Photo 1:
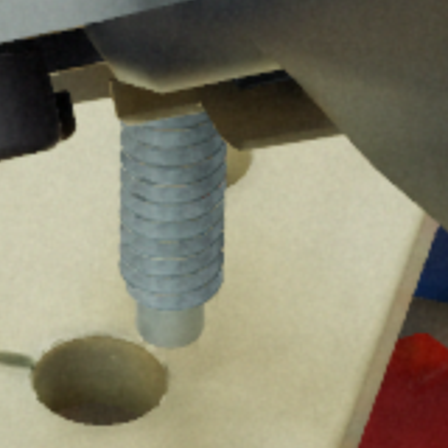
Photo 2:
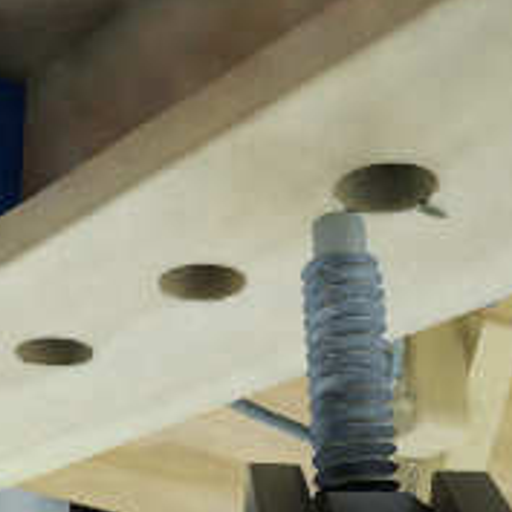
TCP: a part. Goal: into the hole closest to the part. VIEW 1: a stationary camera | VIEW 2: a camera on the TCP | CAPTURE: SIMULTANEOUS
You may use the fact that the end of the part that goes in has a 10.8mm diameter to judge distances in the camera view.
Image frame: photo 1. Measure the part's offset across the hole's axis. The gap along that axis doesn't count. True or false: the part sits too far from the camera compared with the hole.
True

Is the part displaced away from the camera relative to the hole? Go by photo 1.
Yes

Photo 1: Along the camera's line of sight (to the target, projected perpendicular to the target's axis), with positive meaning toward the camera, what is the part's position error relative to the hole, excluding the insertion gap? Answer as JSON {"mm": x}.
{"mm": -1.5}

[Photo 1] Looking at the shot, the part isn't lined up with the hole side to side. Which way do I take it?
Left

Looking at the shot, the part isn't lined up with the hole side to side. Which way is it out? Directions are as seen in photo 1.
Right
